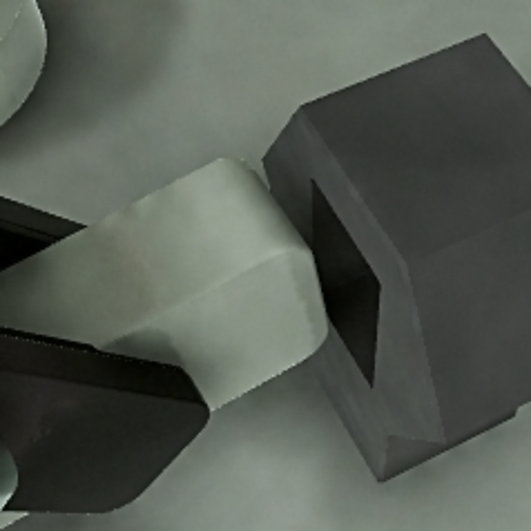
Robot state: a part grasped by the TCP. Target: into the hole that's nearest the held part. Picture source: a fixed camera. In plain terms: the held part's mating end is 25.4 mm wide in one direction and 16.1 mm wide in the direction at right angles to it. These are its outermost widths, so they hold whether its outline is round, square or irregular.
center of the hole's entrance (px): [344, 290]
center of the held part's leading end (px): [293, 249]
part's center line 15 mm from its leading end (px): [188, 305]
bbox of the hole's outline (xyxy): [310, 174, 381, 390]
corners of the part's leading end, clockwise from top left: [247, 150], [312, 241], [334, 338], [277, 256]
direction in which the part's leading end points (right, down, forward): [0.86, -0.49, 0.15]
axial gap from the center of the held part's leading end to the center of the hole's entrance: 3.4 mm
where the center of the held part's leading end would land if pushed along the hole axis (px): [316, 239]
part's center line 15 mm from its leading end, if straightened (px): [184, 296]

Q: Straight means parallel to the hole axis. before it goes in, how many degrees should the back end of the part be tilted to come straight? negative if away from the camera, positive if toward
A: +4°

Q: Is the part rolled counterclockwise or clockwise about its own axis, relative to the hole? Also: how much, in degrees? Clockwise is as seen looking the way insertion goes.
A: counterclockwise, 3°

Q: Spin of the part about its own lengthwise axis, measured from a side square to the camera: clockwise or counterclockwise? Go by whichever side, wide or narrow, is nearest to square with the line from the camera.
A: counterclockwise

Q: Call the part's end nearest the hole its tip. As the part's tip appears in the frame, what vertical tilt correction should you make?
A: Tip tilted down

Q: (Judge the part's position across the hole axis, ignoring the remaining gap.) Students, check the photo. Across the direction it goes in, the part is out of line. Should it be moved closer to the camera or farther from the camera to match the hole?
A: Closer

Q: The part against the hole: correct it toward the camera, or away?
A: toward the camera
